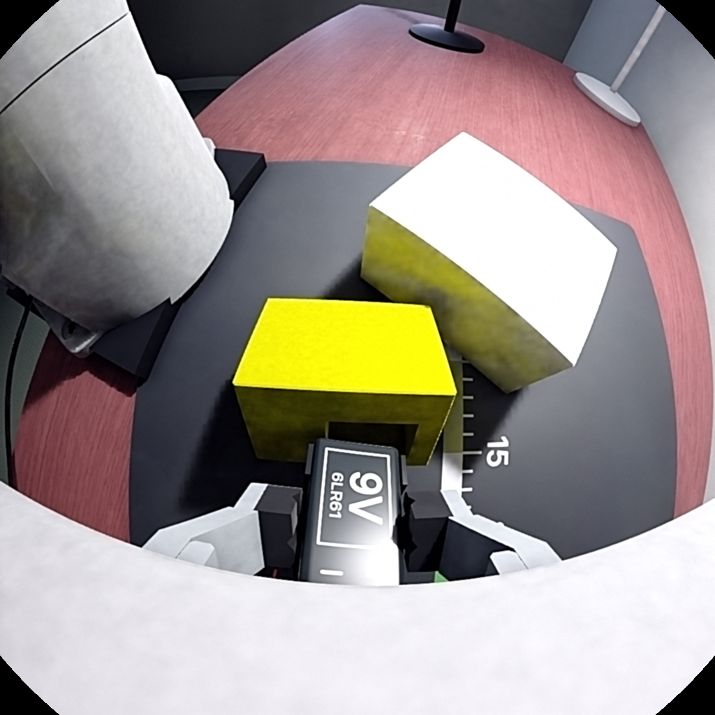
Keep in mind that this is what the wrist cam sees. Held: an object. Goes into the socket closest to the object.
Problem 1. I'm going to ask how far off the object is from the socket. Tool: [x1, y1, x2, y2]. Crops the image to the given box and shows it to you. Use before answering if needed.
[220, 390, 510, 680]
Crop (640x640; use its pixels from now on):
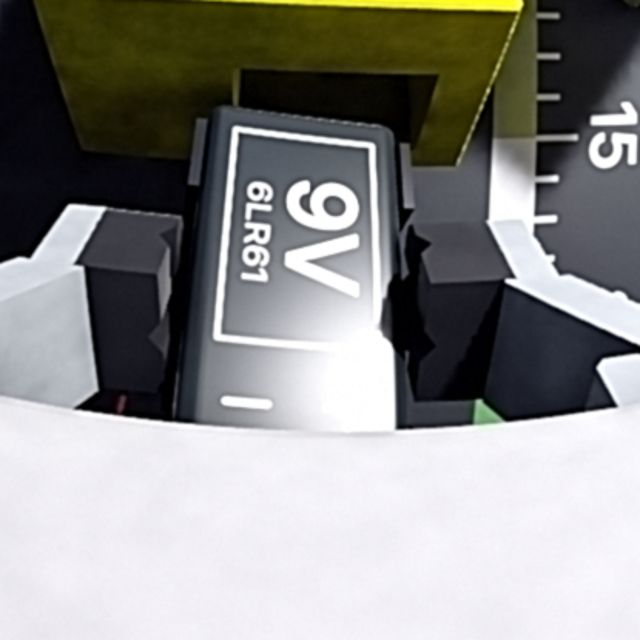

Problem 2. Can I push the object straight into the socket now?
Not yet. Roll the object 8 deg counterclockwise, as seen from its tail end. Move the object 5.8 mm right and 3.0 mm away from the camera. Then push it straight in.

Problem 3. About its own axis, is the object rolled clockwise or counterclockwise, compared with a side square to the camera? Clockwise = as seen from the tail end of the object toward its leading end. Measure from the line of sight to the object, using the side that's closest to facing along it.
clockwise
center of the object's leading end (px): [292, 142]
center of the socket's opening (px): [330, 113]
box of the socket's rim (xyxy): [231, 68, 439, 150]
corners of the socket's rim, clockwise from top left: [231, 68], [439, 74], [414, 150], [234, 145]
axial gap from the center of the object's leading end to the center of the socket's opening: 7.2 mm
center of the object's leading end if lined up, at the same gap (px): [331, 153]
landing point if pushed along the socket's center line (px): [293, 103]
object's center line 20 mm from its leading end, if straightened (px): [290, 267]
